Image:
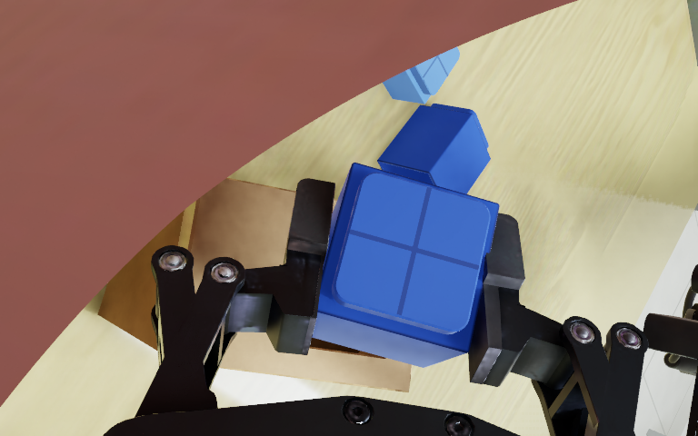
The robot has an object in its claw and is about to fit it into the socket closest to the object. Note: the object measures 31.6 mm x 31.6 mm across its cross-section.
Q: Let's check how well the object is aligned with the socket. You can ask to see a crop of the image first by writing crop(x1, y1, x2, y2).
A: crop(250, 136, 550, 436)
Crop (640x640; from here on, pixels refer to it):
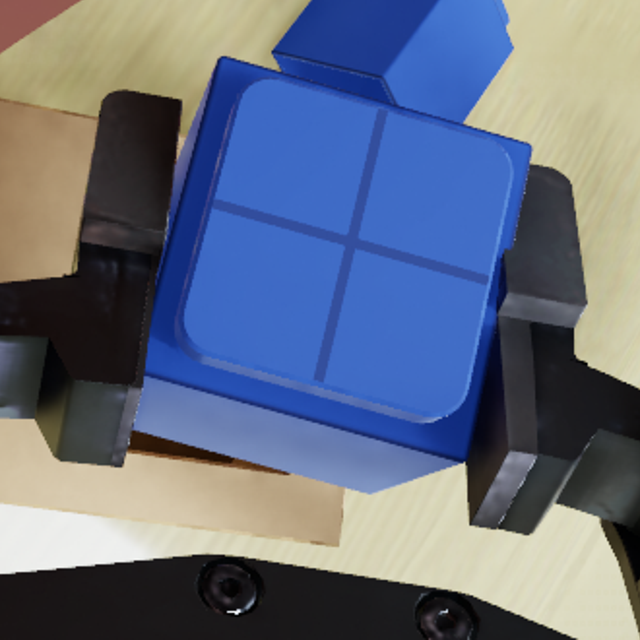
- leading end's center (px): (273, 324)
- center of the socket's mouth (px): (192, 333)
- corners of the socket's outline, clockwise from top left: (91, 189), (324, 232), (291, 476), (50, 442)
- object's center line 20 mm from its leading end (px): (305, 291)
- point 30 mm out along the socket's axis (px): (264, 330)
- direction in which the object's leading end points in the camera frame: [-0.12, 0.26, 0.96]
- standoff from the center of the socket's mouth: 33.6 mm
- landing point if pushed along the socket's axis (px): (191, 329)
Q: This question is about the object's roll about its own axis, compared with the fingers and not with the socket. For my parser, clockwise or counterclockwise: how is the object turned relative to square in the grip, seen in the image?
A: clockwise
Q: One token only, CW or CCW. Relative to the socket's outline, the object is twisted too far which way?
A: CW
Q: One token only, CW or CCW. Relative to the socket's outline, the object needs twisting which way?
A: CCW
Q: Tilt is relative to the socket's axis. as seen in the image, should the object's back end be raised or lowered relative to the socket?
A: it should be lowered.
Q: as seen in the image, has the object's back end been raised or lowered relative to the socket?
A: it's been raised.
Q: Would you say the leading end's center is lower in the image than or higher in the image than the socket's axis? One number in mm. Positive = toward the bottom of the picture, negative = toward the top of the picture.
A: -0.6
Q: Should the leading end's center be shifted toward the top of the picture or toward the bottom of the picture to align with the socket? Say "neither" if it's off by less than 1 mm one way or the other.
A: neither
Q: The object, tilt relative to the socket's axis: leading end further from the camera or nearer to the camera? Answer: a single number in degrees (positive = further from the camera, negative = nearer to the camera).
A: 9
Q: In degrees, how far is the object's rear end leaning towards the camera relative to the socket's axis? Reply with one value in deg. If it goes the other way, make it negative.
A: 9
